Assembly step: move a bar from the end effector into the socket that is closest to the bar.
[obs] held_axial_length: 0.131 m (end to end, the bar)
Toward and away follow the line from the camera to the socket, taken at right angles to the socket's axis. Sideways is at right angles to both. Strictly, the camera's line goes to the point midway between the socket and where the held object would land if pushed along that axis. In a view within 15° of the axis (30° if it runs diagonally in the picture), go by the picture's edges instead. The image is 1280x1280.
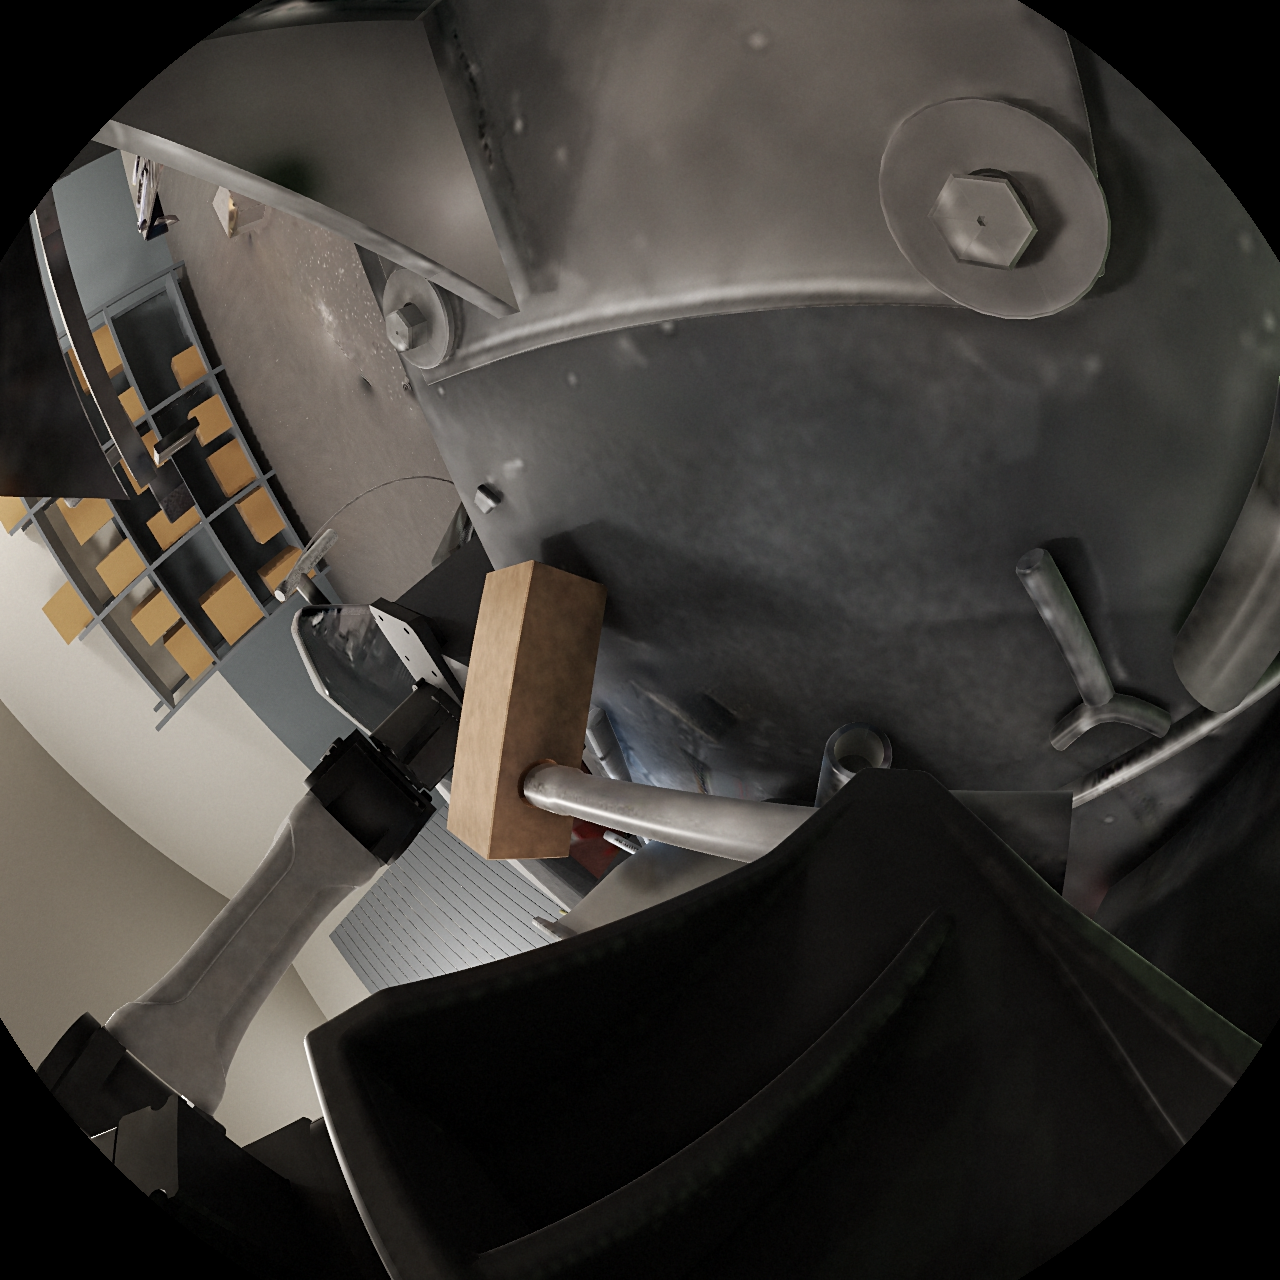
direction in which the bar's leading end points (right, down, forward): [-0.66, 0.10, 0.74]
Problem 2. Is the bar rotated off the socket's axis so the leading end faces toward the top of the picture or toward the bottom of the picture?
down
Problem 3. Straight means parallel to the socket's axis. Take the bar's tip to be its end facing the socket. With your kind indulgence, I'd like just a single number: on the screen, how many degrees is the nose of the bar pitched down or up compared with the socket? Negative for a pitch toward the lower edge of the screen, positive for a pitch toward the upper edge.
-4°
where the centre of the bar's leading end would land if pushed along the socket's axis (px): (540, 783)
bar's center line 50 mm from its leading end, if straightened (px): (663, 827)
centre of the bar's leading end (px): (543, 784)
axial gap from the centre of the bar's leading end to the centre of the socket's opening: 2.1 mm
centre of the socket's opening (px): (540, 782)
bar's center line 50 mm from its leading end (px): (660, 811)
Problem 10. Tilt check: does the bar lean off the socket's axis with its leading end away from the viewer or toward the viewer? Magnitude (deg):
away, 3°
